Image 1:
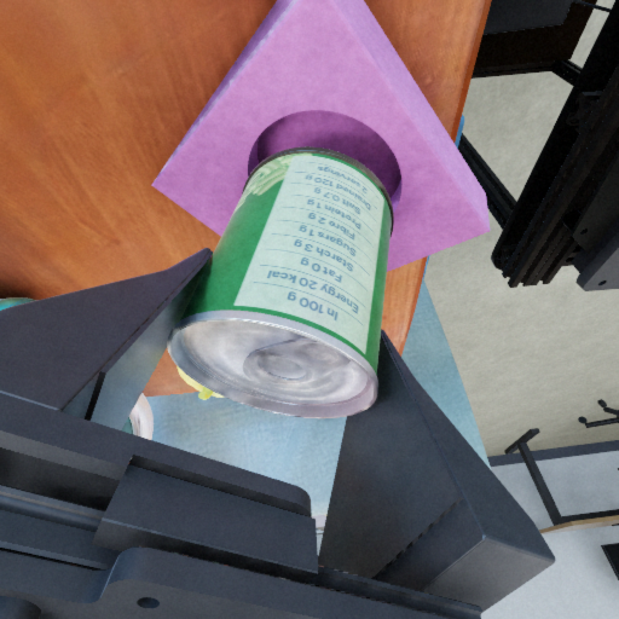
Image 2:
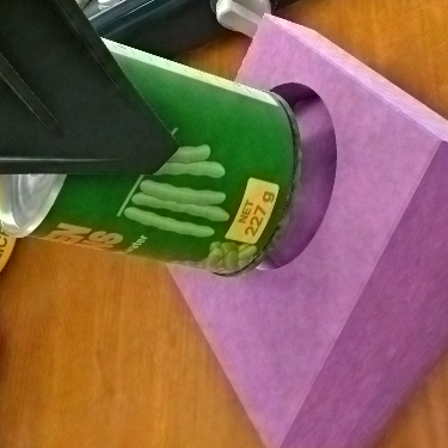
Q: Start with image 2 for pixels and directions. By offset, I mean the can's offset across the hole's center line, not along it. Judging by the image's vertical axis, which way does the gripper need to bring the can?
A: Up
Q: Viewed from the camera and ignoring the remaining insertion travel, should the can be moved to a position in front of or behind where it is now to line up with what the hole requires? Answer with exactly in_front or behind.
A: behind
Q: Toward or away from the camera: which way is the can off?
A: Toward the camera
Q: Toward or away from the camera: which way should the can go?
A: Away from the camera
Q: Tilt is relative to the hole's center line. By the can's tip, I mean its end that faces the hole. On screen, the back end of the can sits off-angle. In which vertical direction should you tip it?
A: Down
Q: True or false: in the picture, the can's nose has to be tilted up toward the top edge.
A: True
